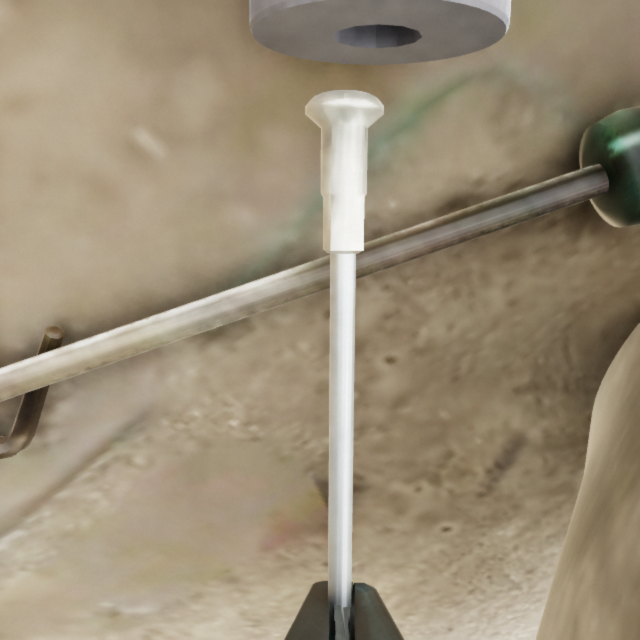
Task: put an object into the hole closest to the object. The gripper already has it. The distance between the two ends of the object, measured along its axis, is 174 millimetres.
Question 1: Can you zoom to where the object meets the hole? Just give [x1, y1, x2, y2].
[190, 0, 570, 380]
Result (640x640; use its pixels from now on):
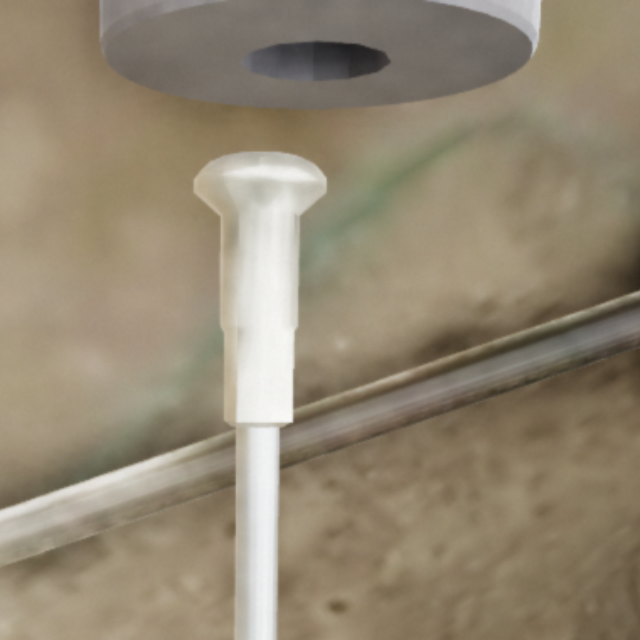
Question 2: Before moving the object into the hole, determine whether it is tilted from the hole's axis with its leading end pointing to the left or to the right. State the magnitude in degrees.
left, 1°
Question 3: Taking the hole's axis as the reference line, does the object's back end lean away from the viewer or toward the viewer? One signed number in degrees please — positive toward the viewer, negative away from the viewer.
1
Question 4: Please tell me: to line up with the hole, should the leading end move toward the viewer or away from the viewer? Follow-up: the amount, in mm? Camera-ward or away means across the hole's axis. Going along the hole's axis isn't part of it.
away, 3.3 mm
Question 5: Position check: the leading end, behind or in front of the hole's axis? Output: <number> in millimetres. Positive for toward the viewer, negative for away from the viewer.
3.3
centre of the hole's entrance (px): (315, 62)
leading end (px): (260, 156)
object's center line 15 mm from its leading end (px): (258, 375)
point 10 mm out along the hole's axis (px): (311, 208)
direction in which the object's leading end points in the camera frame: [0.00, -0.99, -0.16]
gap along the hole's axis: 6.9 mm
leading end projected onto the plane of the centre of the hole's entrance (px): (262, 49)
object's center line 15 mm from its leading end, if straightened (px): (256, 375)
